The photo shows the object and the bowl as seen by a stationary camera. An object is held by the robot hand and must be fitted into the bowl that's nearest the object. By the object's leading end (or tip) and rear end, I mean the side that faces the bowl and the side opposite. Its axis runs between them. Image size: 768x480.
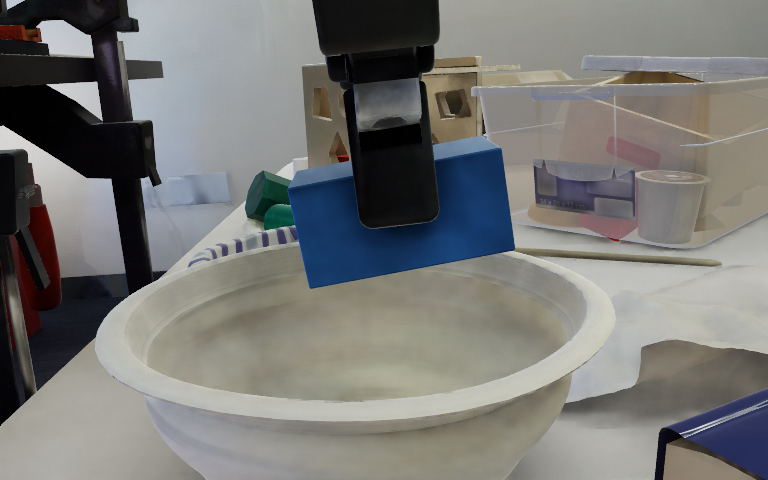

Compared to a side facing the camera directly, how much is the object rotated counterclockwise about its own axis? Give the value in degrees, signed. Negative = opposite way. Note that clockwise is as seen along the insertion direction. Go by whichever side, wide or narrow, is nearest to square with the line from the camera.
1.3
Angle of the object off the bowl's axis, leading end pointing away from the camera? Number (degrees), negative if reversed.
1.6
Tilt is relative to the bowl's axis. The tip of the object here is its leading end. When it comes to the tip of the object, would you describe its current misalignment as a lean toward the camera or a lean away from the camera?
Away
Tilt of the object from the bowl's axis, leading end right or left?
right
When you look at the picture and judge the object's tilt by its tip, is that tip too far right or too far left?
The tip is too far right.
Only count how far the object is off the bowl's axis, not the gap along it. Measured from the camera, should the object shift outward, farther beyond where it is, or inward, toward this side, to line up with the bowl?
Outward
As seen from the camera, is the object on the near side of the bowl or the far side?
near
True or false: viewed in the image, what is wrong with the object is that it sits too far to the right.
True
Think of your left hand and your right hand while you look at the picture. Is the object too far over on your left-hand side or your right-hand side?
It's too far over on the right-hand side.
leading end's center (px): (408, 255)
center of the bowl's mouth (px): (357, 297)
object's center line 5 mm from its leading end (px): (405, 240)
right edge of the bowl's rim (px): (577, 287)
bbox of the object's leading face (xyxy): [309, 225, 516, 290]
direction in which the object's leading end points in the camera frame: [0.18, 0.95, 0.27]
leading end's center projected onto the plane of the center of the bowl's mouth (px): (410, 299)
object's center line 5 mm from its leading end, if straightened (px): (408, 239)
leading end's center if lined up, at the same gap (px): (355, 254)
